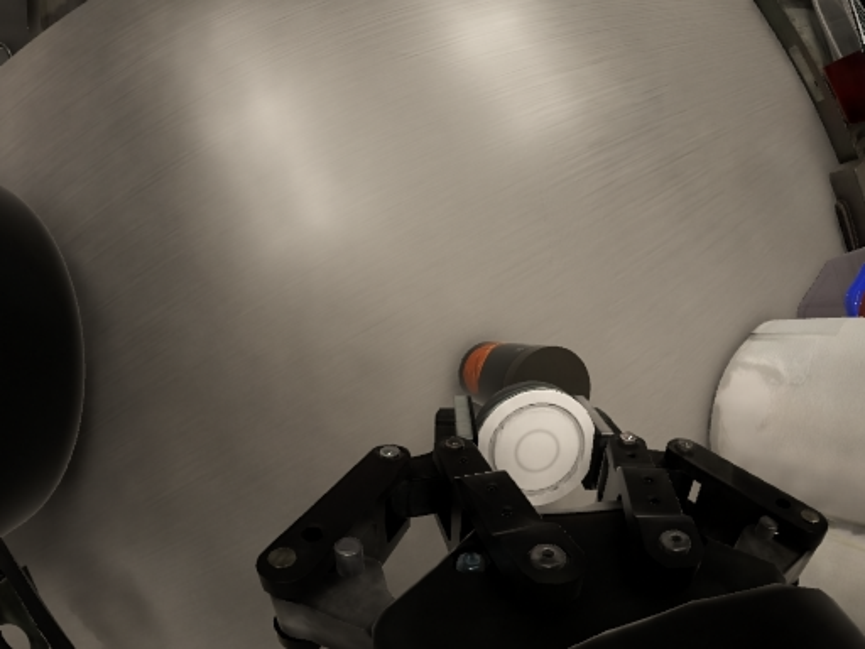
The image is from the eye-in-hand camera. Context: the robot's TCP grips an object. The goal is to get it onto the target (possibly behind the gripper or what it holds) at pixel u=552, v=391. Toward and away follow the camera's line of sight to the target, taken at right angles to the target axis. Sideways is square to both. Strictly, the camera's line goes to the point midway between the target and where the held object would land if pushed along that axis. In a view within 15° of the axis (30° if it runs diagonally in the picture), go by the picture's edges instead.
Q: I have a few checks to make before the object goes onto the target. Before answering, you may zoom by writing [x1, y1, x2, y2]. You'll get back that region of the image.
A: [350, 270, 670, 590]
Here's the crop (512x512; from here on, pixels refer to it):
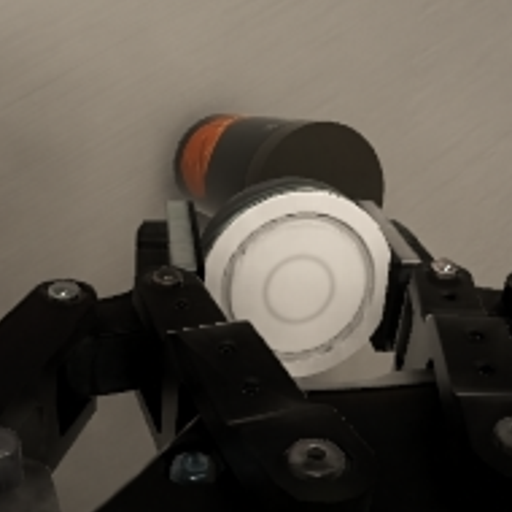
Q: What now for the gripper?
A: Tilt the object's tail end 9.4 deg toward the top of the picture and 7.5 deg further from the camera, pivoting on its leading end. Move the object 2.0 cm toward the top of the picture and 2.1 cm further from the camera. Then push it straight on.
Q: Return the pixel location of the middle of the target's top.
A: (323, 194)
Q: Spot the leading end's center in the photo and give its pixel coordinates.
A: (285, 268)
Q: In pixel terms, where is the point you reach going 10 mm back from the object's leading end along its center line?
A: (296, 285)
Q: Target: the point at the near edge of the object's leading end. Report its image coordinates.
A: (202, 233)
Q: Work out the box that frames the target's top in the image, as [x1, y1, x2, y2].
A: [256, 121, 383, 265]
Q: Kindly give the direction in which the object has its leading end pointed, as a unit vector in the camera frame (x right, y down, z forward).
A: [-0.01, -0.09, 1.00]
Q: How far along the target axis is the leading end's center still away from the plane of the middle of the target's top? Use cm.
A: 3.6 cm
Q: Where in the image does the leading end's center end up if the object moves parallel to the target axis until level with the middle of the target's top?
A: (230, 236)
